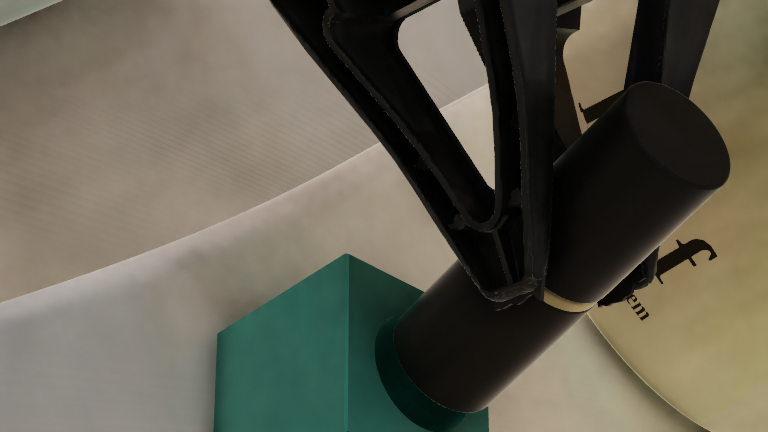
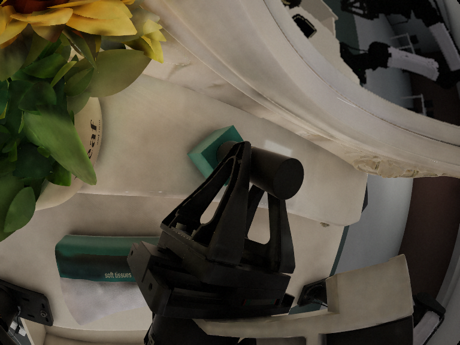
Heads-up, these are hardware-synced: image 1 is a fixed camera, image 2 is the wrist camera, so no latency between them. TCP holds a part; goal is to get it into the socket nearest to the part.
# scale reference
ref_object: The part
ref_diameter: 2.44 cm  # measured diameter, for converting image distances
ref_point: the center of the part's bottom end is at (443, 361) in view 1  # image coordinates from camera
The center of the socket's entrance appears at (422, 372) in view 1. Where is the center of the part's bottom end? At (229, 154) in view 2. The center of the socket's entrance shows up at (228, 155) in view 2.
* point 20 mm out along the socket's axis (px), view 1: (493, 332)
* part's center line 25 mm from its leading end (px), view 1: (518, 288)
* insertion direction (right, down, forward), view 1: [-0.67, 0.42, 0.61]
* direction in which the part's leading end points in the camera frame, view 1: [-0.56, 0.59, 0.59]
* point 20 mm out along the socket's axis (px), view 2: (240, 155)
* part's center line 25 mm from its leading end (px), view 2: (244, 160)
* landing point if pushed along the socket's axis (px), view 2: (227, 154)
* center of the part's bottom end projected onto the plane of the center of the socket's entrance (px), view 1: (427, 370)
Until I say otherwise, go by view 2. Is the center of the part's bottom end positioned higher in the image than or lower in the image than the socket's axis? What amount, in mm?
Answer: 0.5 mm higher
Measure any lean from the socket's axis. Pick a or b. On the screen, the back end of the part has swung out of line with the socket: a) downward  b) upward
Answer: a
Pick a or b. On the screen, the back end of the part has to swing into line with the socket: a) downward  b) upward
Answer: b
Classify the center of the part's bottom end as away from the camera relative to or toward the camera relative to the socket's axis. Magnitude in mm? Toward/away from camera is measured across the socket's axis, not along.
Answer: 1.7 mm toward
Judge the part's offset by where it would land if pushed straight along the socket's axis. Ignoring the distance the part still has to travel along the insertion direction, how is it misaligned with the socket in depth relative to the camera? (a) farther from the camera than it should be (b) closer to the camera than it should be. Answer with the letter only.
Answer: b
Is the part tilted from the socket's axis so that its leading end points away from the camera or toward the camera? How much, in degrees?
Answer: 2 degrees away
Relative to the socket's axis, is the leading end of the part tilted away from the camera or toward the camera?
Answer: away
